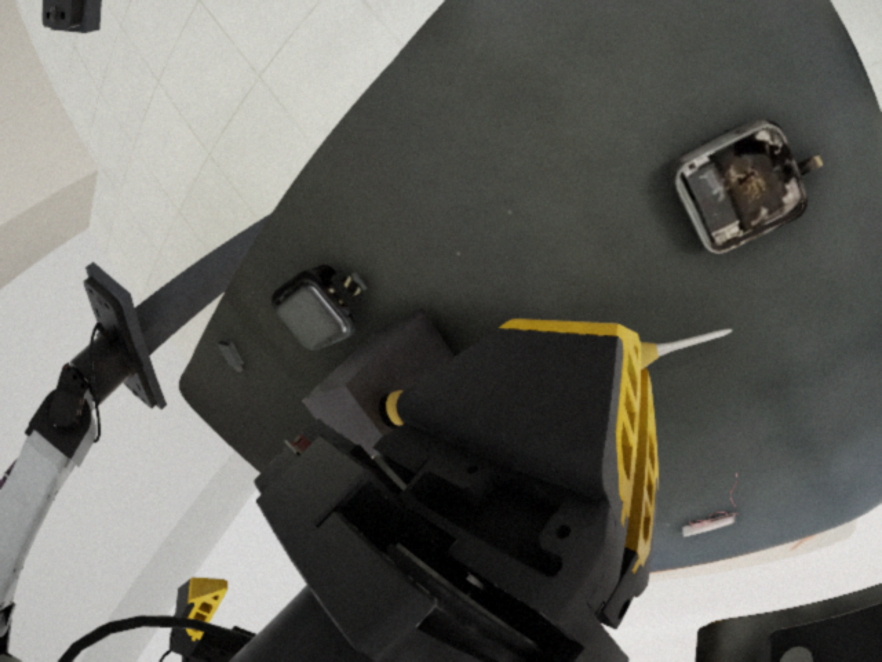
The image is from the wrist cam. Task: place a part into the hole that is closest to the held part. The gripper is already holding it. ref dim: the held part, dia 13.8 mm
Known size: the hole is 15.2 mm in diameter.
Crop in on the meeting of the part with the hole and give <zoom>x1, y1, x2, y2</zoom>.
<zoom>310, 330, 450, 470</zoom>
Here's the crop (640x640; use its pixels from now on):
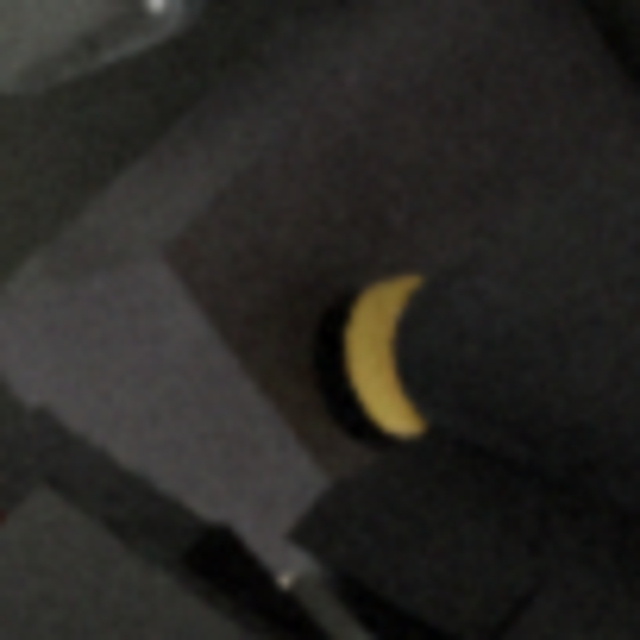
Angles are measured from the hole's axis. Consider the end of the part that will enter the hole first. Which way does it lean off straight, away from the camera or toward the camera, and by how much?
Toward the camera, 9°
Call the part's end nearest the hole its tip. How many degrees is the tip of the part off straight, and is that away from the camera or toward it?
9°, toward the camera
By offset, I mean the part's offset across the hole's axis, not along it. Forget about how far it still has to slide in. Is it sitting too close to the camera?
Yes
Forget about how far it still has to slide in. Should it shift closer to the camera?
No
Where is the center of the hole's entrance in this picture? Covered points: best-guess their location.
(377, 369)
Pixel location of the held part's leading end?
(388, 360)
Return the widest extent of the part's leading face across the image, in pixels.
154
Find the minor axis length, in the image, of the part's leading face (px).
95
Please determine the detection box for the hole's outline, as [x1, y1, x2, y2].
[313, 288, 437, 450]
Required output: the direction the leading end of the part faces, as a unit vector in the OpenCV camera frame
[-0.83, 0.25, 0.49]
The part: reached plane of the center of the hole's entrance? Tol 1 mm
no
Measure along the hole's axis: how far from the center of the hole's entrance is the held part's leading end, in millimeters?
5 mm
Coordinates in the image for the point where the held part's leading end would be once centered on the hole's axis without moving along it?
(411, 360)
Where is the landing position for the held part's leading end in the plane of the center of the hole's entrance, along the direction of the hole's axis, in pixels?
(354, 368)
